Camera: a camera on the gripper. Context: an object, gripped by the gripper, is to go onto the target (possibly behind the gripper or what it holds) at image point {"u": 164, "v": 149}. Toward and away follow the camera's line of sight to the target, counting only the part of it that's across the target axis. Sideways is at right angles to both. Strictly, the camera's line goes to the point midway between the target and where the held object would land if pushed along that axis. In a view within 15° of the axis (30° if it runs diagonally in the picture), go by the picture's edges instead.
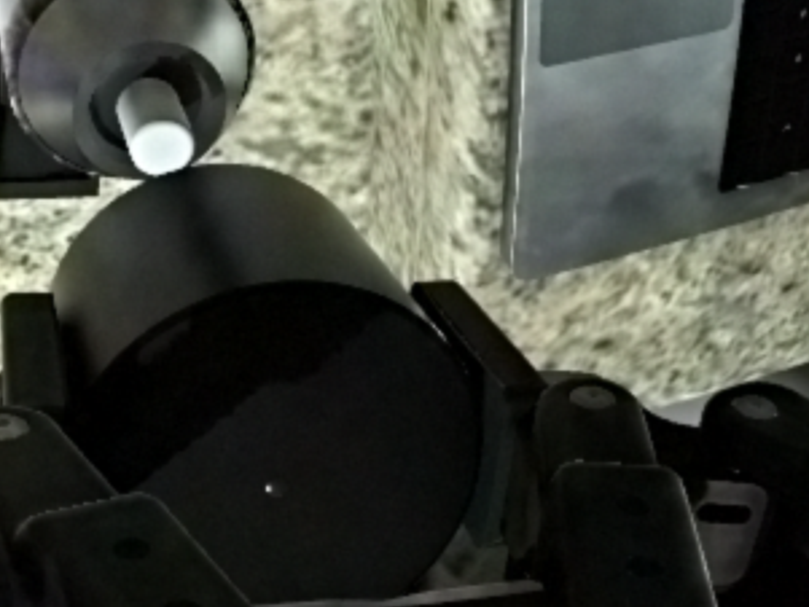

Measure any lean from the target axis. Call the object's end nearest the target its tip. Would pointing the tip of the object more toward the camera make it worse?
No
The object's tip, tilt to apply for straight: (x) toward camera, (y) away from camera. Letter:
x
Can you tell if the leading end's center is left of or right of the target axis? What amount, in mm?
Left, 2.5 mm
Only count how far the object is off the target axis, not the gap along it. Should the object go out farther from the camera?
No
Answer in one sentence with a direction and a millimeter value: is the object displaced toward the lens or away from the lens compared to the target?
It is displaced 3.8 mm away from the lens.
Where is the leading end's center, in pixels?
(214, 325)
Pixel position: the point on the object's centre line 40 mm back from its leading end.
(267, 455)
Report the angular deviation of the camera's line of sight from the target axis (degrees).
33°
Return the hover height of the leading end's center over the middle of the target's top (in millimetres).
45.3 mm
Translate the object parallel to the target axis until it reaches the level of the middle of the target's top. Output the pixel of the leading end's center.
(157, 171)
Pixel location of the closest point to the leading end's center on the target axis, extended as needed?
(223, 302)
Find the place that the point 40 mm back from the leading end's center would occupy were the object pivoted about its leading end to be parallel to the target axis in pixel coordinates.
(283, 518)
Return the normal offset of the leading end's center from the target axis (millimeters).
4.5 mm
